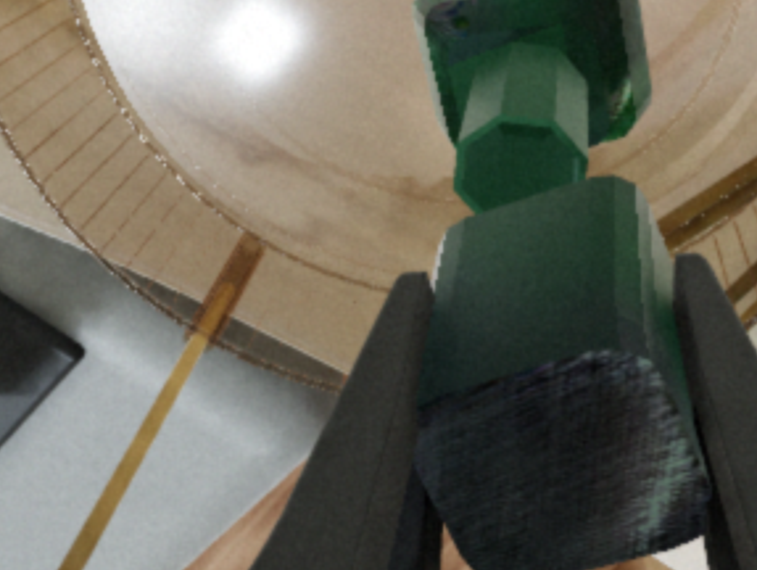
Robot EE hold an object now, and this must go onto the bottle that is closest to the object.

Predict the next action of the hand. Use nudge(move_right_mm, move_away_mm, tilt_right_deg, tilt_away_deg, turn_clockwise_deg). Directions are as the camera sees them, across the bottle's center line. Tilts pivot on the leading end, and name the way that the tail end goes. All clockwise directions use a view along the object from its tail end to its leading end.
nudge(-7.9, 0.8, 1, 4, 0)

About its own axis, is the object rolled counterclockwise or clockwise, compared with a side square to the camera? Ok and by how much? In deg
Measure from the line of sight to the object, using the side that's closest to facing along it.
counterclockwise, 22.3°

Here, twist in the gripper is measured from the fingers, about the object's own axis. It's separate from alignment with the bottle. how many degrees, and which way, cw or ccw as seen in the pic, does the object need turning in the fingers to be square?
16.2° cw
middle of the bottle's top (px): [520, 174]
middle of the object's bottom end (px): [565, 285]
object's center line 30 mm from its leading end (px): [560, 457]
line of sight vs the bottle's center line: 32.5°
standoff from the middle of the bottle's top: 28 mm
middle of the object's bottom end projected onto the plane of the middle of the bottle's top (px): [567, 173]
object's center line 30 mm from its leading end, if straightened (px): [561, 473]
